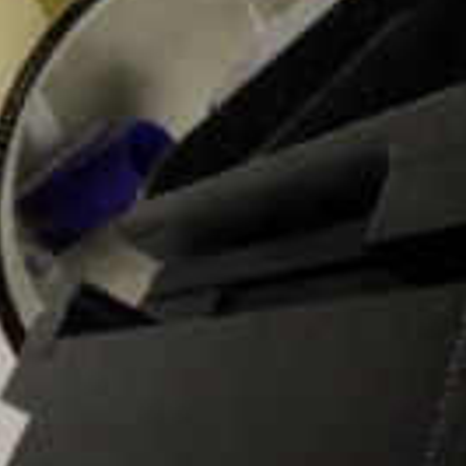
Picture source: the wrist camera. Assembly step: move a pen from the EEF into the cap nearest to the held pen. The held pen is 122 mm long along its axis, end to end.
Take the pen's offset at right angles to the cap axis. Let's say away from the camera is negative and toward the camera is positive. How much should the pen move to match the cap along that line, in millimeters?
-2.7 mm

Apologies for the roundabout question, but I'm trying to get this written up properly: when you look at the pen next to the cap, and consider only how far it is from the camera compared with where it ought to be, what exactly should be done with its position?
Move it farther from the camera

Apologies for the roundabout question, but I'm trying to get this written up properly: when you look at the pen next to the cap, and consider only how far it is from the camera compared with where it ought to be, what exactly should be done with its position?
Move it farther from the camera
